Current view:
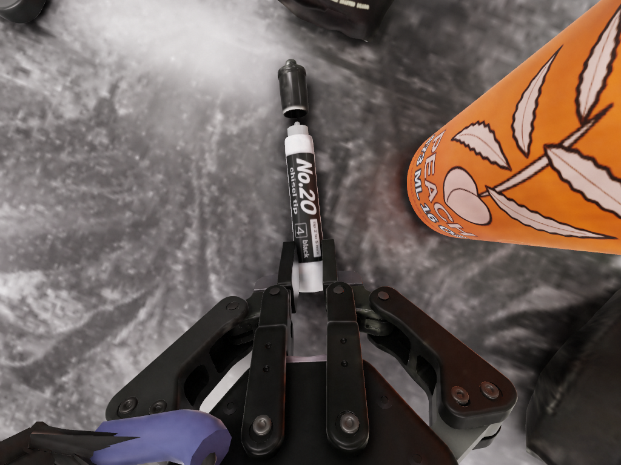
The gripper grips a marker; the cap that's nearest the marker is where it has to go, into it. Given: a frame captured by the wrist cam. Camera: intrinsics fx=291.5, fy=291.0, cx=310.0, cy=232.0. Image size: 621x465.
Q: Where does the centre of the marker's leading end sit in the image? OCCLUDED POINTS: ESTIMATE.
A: (296, 121)

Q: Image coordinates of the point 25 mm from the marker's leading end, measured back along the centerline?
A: (300, 162)

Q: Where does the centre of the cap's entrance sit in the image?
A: (295, 114)

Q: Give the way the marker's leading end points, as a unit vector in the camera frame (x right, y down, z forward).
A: [-0.10, -1.00, 0.00]

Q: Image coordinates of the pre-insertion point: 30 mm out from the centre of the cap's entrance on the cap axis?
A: (300, 163)

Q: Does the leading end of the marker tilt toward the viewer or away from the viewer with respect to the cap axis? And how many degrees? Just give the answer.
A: 1° away

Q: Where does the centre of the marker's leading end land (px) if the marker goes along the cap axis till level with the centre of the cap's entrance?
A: (296, 115)

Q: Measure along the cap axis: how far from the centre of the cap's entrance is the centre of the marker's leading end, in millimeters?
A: 4 mm

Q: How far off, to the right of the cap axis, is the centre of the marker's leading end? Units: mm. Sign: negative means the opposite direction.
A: 0
